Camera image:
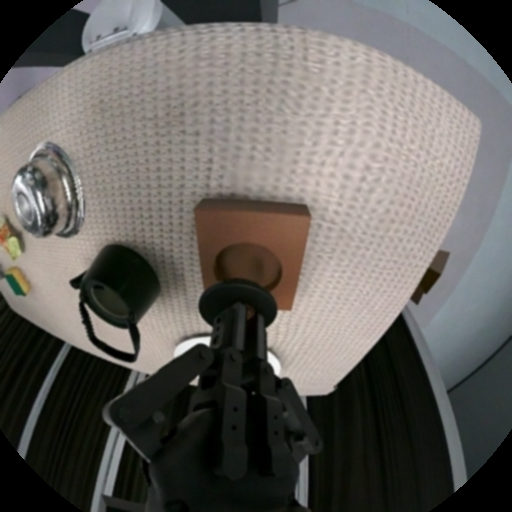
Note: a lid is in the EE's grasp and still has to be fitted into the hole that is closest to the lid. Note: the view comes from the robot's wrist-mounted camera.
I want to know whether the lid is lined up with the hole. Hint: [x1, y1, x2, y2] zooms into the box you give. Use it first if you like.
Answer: [160, 220, 300, 360]
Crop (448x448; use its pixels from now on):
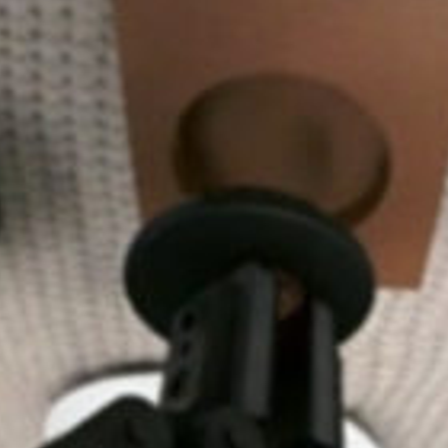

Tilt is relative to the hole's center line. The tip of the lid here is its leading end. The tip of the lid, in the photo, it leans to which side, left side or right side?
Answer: left

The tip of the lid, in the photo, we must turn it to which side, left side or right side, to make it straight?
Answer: right

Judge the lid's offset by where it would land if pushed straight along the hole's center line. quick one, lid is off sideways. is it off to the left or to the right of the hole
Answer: to the left

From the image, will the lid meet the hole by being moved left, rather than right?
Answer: No

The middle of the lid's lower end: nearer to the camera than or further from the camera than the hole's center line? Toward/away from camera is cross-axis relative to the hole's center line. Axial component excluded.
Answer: Further
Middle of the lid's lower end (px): [251, 258]
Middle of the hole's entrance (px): [279, 167]
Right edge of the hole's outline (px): [388, 185]
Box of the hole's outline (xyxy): [170, 71, 391, 246]
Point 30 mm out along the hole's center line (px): [267, 247]
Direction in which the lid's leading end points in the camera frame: [0.00, -0.57, 0.82]
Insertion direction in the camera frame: [0.06, -0.57, 0.82]
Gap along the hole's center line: 29 mm
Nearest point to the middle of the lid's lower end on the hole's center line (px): [267, 244]
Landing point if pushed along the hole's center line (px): [264, 182]
